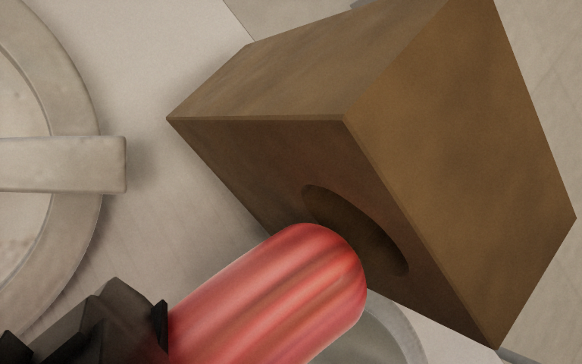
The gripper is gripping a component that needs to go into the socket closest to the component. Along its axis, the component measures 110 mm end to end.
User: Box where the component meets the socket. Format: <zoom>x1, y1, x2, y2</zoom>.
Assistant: <zoom>230, 74, 520, 364</zoom>
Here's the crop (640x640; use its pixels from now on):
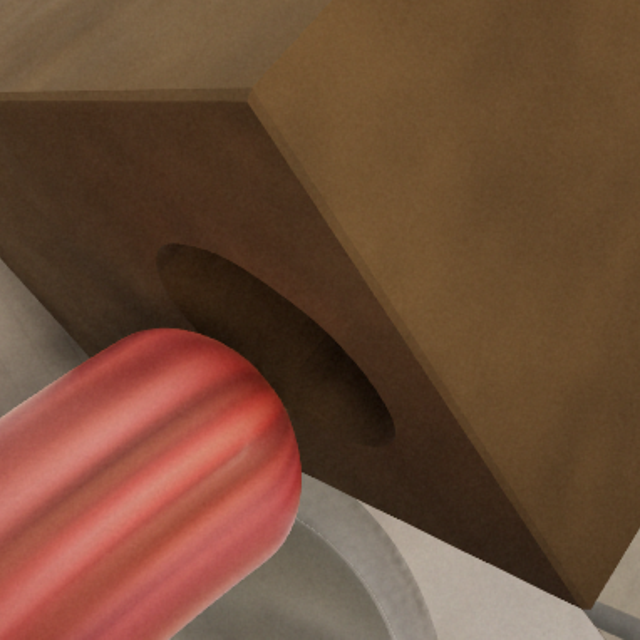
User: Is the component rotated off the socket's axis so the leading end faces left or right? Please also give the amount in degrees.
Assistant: Right, 4°
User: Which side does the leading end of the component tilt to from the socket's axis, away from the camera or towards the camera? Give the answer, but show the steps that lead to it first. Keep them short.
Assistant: If it were straight, the component would be seen about 74° from end-on
It's seen about 71° from end-on
Its tail end leans 74 - 71 = 3° towards the camera, so its leading end points away from the camera
=> Away
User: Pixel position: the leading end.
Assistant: (247, 371)
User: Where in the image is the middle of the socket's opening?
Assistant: (268, 347)
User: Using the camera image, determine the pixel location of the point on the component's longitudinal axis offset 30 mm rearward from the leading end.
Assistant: (43, 589)
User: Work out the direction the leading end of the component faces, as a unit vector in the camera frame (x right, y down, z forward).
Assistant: [0.69, -0.65, 0.33]
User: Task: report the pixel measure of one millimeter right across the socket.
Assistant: 9.7
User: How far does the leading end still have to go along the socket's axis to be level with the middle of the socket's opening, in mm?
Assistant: 3.0 mm
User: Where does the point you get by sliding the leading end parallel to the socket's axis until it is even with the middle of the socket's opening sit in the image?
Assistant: (264, 349)
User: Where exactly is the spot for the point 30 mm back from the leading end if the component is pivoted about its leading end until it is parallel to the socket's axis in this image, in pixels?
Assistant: (58, 604)
